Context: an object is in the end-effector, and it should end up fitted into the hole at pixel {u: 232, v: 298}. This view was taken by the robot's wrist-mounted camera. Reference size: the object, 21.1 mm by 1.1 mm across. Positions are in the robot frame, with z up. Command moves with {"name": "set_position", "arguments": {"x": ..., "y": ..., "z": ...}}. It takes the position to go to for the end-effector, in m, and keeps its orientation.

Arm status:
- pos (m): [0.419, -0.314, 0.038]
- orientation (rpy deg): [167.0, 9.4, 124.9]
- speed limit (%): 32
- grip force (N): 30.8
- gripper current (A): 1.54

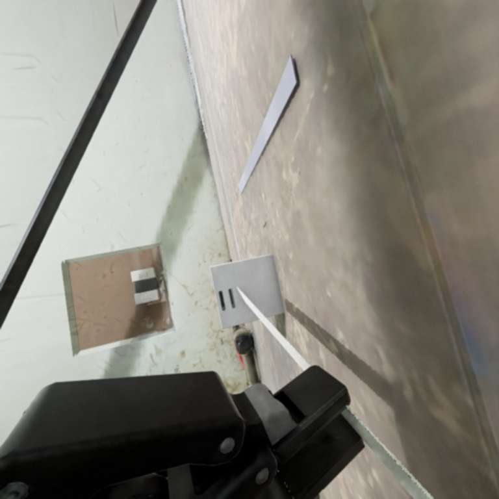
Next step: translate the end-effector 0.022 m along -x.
{"name": "set_position", "arguments": {"x": 0.397, "y": -0.314, "z": 0.038}}

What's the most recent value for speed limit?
32%
